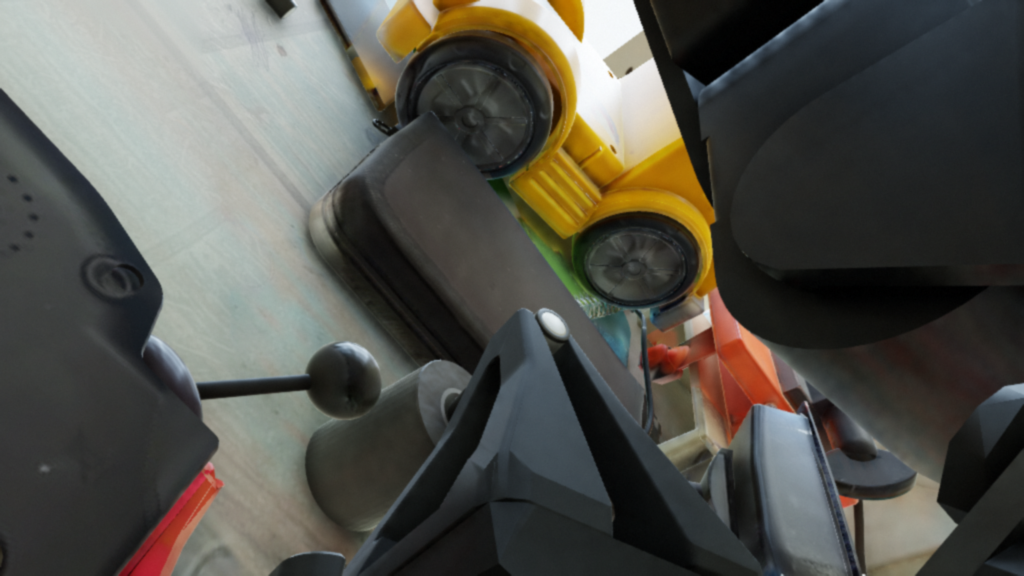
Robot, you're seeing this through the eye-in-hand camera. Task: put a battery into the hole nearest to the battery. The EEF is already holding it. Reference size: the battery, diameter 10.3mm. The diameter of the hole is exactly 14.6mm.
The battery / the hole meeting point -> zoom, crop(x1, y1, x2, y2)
crop(400, 360, 530, 490)
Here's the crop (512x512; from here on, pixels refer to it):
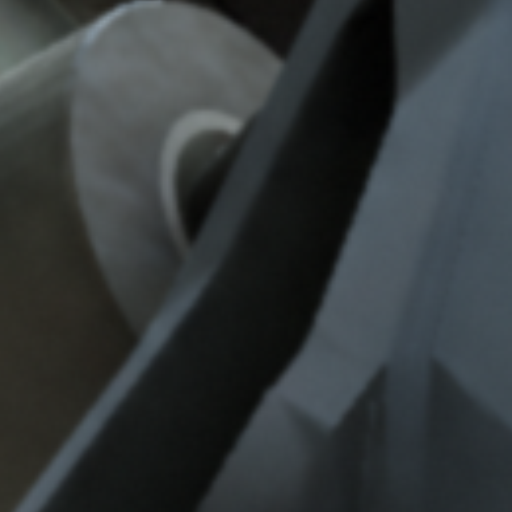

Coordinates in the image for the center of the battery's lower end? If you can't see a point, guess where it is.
[234, 239]

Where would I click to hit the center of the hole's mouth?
[243, 221]

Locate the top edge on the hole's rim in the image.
[198, 131]

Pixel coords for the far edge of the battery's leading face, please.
[275, 215]

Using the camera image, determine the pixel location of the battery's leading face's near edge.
[192, 264]

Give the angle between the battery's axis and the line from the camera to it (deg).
48

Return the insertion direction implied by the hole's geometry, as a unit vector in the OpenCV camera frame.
[-0.78, 0.47, 0.42]

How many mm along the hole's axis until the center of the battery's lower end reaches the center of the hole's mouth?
1.1 mm

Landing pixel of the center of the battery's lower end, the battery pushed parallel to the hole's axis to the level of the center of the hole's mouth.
[222, 245]

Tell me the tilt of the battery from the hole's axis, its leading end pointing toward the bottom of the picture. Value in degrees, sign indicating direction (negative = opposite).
14

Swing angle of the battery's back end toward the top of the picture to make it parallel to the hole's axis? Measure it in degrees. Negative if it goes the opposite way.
-14

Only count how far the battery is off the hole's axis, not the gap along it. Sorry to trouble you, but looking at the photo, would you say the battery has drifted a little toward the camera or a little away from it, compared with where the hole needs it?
toward

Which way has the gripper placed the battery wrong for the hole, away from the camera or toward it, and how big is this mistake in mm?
Toward the camera, 3.6 mm.

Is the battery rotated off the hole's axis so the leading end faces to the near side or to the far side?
far side

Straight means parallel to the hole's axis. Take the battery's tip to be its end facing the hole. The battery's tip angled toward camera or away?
away
